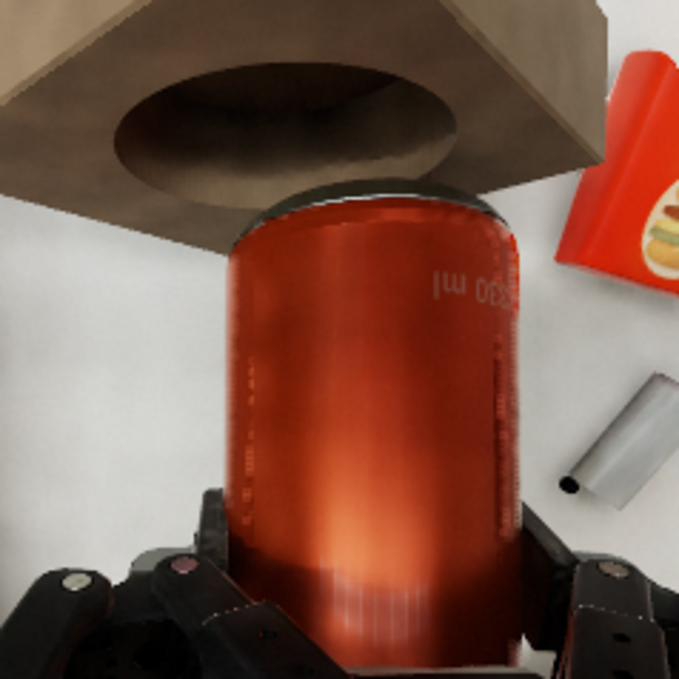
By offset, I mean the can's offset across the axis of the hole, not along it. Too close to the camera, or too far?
Too far.
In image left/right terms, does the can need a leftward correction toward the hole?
Yes
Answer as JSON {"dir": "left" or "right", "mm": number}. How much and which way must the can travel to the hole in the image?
{"dir": "left", "mm": 17.8}
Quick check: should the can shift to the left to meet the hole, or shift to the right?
It should shift to the left.
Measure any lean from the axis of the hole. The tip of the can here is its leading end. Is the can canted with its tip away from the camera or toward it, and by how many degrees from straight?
Tip away from the camera, 4°
